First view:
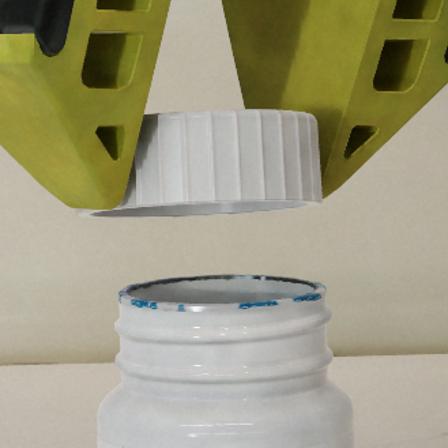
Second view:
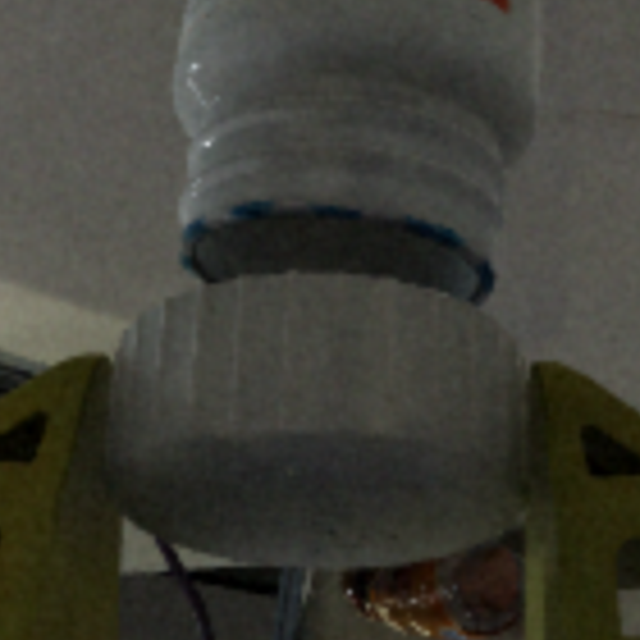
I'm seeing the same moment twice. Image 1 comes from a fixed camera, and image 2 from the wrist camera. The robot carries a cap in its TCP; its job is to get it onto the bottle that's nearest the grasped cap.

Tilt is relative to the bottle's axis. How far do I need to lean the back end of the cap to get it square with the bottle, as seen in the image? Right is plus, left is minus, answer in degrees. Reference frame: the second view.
-5°
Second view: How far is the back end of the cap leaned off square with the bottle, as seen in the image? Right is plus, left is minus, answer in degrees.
5°
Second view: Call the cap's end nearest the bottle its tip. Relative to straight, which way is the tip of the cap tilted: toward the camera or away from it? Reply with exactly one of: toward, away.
away
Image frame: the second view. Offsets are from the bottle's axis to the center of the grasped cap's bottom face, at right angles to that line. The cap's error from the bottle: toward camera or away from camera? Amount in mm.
Toward camera, 5.9 mm.
